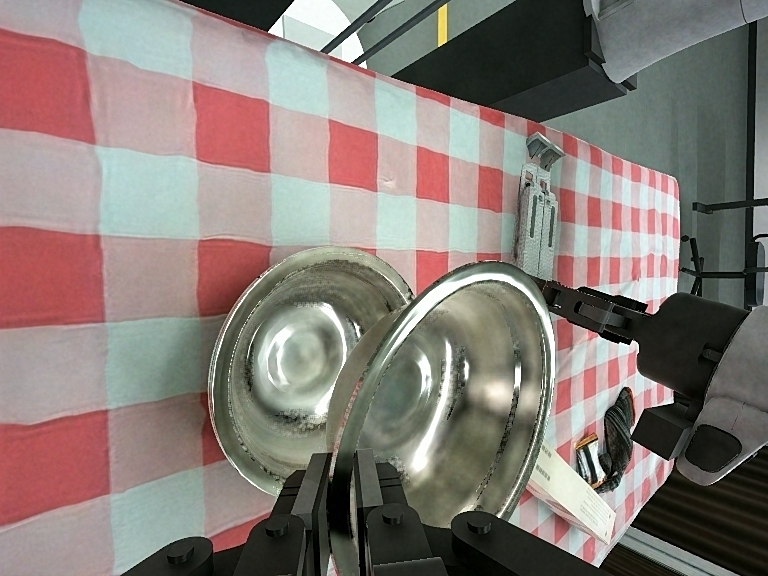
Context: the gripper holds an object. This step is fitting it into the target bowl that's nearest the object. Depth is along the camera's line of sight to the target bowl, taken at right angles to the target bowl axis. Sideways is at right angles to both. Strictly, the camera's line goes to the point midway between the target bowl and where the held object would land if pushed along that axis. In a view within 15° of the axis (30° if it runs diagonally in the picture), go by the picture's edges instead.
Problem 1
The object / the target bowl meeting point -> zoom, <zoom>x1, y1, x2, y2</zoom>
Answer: <zoom>190, 170, 590, 570</zoom>
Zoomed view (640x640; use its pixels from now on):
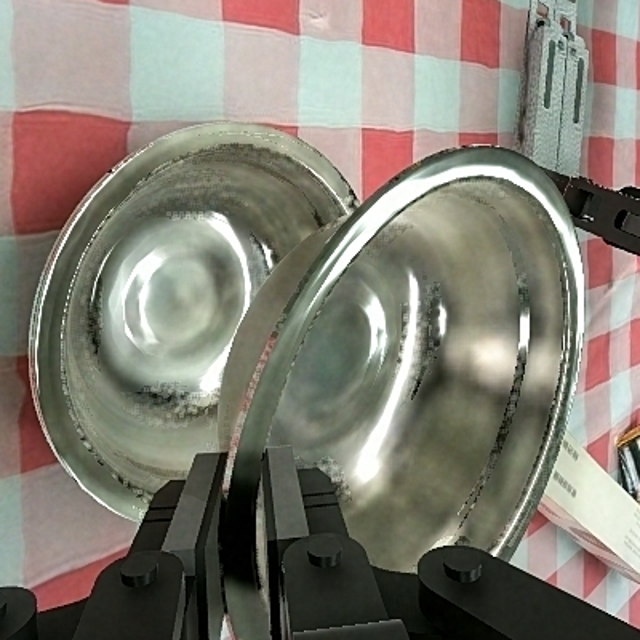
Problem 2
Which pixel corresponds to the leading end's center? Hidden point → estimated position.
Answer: (330, 357)
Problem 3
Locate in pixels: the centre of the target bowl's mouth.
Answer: (241, 322)
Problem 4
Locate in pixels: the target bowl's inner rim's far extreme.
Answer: (357, 362)
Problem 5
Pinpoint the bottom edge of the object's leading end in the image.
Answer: (282, 478)
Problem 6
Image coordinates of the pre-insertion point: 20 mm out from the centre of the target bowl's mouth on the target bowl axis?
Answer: (276, 334)
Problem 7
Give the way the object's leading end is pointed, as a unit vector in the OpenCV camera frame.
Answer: [-0.66, -0.15, 0.73]
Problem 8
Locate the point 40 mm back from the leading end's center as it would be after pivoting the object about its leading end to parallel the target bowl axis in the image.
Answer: (440, 395)
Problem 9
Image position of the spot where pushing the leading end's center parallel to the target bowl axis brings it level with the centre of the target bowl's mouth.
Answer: (254, 331)
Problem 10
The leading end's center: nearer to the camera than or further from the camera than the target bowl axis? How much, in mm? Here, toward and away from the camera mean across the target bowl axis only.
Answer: further, 6.5 mm
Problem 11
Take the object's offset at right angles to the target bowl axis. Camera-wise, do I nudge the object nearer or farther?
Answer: nearer
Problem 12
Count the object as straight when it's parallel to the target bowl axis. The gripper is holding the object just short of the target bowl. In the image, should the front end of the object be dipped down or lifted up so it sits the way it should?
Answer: down
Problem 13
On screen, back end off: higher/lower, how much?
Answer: Lower, 6°
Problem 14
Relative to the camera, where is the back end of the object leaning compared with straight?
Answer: Away from the camera
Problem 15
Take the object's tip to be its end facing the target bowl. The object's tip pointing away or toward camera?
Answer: toward
